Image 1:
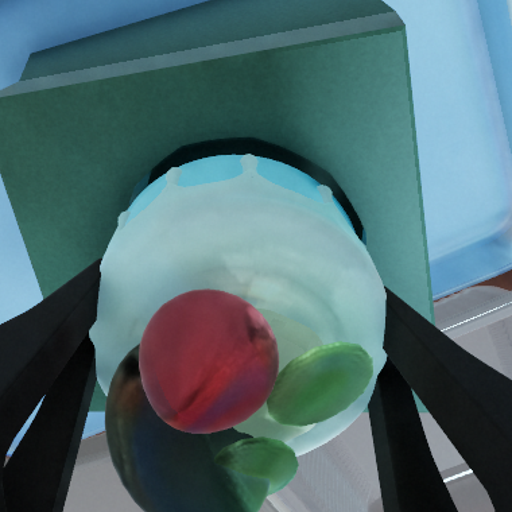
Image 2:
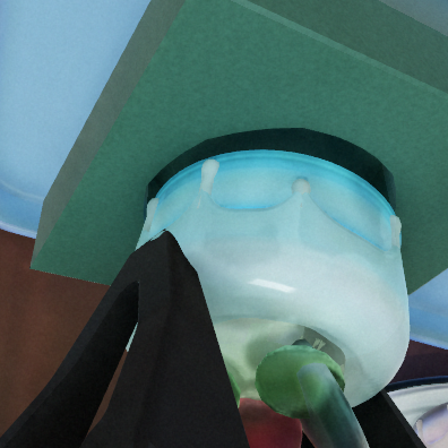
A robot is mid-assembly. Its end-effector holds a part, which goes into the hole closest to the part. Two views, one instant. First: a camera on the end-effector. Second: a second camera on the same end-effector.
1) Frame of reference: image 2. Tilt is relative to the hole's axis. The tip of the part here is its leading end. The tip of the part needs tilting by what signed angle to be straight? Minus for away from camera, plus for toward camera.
+6°

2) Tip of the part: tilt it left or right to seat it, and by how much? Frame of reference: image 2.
Left by 8°

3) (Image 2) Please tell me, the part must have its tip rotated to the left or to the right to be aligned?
To the left.
